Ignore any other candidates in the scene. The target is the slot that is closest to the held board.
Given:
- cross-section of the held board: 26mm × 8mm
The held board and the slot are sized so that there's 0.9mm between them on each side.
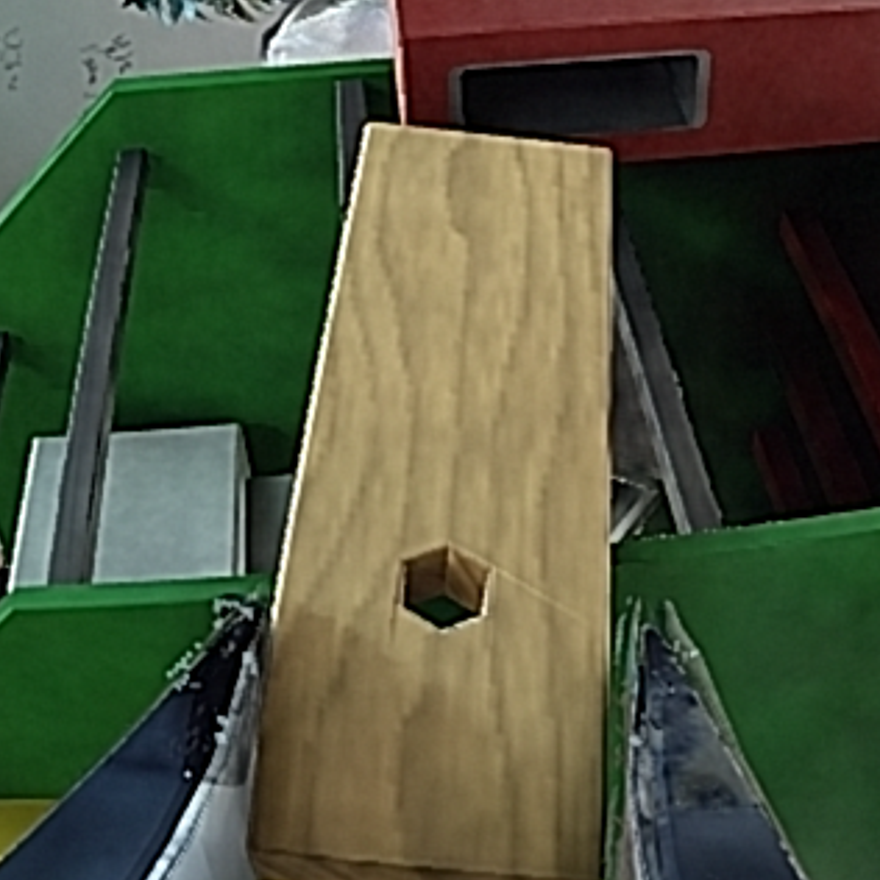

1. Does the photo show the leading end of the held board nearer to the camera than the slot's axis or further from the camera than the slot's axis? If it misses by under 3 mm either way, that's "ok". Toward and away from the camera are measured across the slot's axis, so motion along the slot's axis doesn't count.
nearer
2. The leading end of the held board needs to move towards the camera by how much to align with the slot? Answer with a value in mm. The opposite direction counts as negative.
-4.1
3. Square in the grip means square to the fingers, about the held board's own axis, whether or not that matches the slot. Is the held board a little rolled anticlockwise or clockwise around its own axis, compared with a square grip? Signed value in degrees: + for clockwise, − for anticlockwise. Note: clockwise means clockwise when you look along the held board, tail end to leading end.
5
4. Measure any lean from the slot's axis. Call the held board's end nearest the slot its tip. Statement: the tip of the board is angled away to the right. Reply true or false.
true
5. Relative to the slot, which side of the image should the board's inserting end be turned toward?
Left
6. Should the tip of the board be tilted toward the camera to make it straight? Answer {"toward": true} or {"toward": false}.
{"toward": false}
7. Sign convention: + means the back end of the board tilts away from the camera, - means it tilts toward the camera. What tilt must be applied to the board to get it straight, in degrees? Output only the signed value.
-4
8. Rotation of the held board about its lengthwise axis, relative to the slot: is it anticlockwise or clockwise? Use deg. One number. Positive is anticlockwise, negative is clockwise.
-6
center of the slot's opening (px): (580, 98)
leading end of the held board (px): (486, 160)
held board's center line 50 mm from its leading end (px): (448, 550)
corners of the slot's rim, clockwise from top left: (460, 70), (698, 53), (694, 125), (462, 142)
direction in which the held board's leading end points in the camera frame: [0.03, -0.64, 0.77]
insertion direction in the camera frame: [-0.14, -0.54, 0.83]
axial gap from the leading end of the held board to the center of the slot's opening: 13.7 mm
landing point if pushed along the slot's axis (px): (473, 94)
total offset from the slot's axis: 12.6 mm
